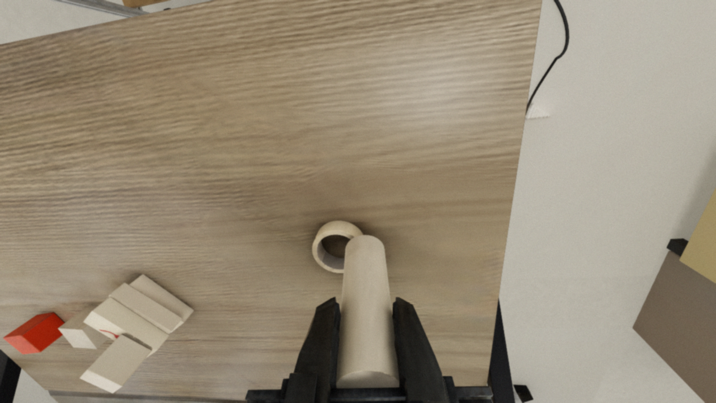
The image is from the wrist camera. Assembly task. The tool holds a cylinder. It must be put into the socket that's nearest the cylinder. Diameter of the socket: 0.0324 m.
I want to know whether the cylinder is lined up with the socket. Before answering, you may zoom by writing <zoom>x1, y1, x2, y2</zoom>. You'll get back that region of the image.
<zoom>280, 170, 500, 390</zoom>
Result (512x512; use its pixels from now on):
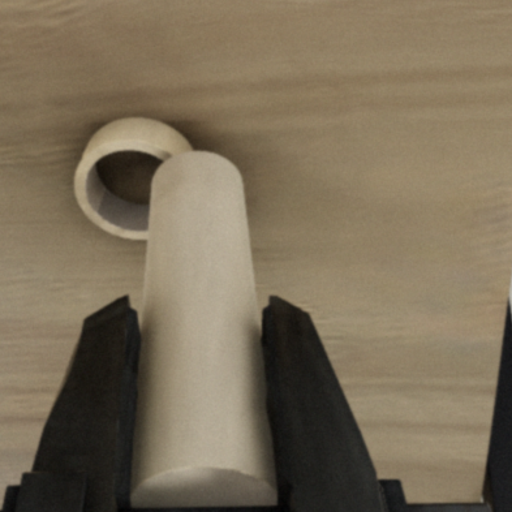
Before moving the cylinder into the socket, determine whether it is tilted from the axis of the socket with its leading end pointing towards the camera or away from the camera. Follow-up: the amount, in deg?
4° towards
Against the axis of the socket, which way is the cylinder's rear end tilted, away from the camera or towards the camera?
Away
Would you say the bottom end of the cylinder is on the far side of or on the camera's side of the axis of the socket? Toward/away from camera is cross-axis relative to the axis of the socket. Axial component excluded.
Camera's side
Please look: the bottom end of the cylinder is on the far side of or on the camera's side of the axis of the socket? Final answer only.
Camera's side
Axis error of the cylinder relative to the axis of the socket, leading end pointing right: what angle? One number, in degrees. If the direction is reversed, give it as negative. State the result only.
-6
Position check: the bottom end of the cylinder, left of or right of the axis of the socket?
Right
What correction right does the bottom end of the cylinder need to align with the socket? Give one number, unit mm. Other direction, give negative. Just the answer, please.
-19.7
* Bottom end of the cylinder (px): [197, 186]
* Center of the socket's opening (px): [133, 192]
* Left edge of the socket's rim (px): [85, 181]
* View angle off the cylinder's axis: 41°
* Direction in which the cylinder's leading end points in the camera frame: [0.01, -0.51, 0.86]
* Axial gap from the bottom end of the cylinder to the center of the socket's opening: 2.5 mm
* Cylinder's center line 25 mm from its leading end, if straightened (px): [189, 240]
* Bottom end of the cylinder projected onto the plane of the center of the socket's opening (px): [197, 181]
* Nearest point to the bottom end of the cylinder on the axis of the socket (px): [132, 197]
